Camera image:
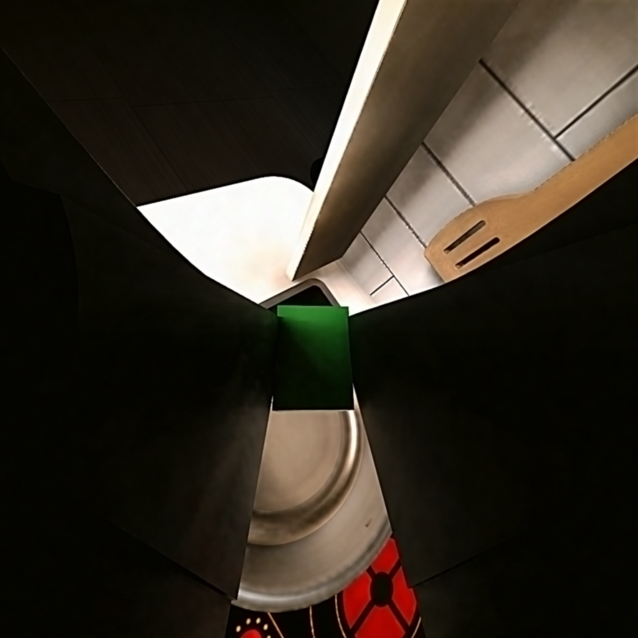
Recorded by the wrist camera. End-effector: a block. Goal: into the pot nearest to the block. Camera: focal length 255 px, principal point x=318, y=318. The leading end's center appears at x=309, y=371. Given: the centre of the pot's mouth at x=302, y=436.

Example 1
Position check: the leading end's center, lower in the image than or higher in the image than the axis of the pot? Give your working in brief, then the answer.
Leading end at x=309, y=371, pot at x=302, y=436
Gap along the axis ≈ 10.1 mm
Pushed straight in, it lands at x=303, y=375
Its miss has a component of 59.1 px toward the top of the picture
Scale that way ≈ 2.11 px/mm
Offset = 59.1 / 2.11 = 28.0 mm
=> higher
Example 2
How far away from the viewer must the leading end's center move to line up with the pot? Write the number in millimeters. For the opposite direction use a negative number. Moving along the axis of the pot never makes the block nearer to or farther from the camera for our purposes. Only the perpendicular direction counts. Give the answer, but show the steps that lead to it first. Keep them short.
Leading end at x=309, y=371, pot at x=302, y=436
Gap along the axis ≈ 10.1 mm
Pushed straight in, it lands at x=303, y=375
Its miss has a component of 13.0 px away from the viewer
Scale that way ≈ 1.96 px/mm
Offset = 13.0 / 1.96 = 6.6 mm
=> -6.6
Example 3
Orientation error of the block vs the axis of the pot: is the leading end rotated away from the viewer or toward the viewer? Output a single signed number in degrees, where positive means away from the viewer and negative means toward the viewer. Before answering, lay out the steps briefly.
Leading end at x=309, y=371
30 mm back along its center line: x=312, y=359
If it were straight, that would be at x=332, y=358
The difference has a component of 18.5 px toward the viewer
At about 2.48 px/mm, that's 18.5 / 2.48 = 7.5 mm
Its rear end leans asin(7.5 / 30) = 14° that way, so its leading end points away from the viewer
=> 14
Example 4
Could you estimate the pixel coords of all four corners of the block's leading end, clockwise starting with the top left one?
x=283, y=335, x=335, y=336, x=337, y=411, x=280, y=412
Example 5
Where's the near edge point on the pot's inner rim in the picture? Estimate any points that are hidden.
x=161, y=476
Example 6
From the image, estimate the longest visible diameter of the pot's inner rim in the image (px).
282 px
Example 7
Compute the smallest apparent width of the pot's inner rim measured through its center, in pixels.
241 px
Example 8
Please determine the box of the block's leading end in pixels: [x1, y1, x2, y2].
[280, 335, 337, 412]
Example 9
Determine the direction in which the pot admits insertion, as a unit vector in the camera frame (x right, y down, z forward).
[-0.32, 0.36, 0.88]
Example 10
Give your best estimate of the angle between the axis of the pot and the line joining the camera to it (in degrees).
15 degrees
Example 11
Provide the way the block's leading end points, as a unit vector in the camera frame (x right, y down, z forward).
[-0.07, 0.35, 0.93]
